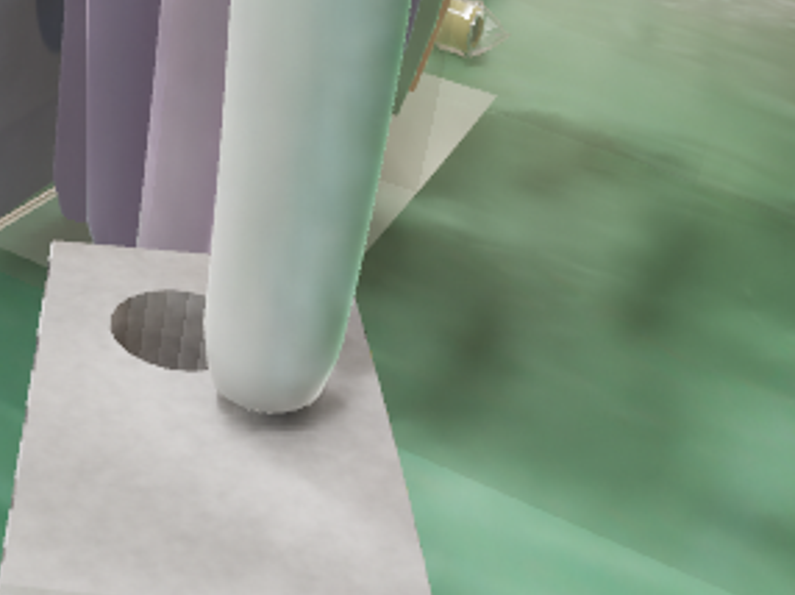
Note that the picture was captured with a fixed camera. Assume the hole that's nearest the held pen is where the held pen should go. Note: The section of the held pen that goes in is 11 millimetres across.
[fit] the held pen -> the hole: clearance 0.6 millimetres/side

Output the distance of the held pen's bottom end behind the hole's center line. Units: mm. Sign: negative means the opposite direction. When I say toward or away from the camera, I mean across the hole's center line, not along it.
-8.2
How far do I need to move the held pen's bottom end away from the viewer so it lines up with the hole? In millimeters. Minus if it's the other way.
8.2
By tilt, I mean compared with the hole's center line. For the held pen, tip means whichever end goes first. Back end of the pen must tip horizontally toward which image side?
Right
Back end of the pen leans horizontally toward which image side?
Left
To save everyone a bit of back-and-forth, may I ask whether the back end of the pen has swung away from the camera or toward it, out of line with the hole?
Toward
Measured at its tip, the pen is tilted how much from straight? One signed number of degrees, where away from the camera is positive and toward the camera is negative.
+2°
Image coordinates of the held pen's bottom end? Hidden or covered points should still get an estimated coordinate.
(263,388)
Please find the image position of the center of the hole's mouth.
(180,328)
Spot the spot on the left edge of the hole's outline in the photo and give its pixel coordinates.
(110,315)
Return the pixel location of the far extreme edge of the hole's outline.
(189,291)
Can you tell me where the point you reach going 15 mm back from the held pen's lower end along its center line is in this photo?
(291,223)
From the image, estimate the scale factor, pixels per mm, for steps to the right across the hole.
11.5
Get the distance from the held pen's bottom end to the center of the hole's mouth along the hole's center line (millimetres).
1.4
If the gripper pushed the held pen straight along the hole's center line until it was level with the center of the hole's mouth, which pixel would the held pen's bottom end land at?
(260,402)
